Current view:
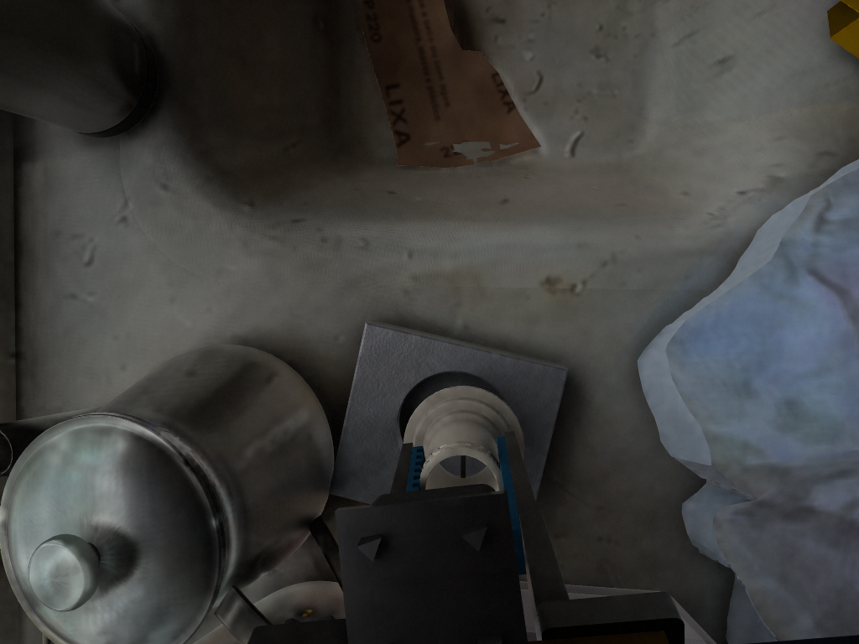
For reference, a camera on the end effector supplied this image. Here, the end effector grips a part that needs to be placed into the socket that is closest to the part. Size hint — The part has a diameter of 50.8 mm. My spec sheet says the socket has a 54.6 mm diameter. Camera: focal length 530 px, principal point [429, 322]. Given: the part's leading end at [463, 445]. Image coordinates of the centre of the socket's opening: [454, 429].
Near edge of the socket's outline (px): [460, 371]
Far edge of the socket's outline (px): [448, 486]
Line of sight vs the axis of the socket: 15.0°
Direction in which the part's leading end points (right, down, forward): [0.08, -0.04, 1.00]
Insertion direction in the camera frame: [0.08, -0.06, 0.99]
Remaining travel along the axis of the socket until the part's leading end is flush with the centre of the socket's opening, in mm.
Can't tell exactly when looking along the axis: about 2 to 28 mm. A look from the side would help.
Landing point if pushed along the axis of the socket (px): [464, 431]
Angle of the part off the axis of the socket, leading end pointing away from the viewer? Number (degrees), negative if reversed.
0.9
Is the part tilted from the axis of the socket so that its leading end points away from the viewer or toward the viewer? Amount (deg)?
0.9° away
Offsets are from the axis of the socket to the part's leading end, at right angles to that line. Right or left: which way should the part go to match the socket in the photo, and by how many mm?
Left, 4.8 mm
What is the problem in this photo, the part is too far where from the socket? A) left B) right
B
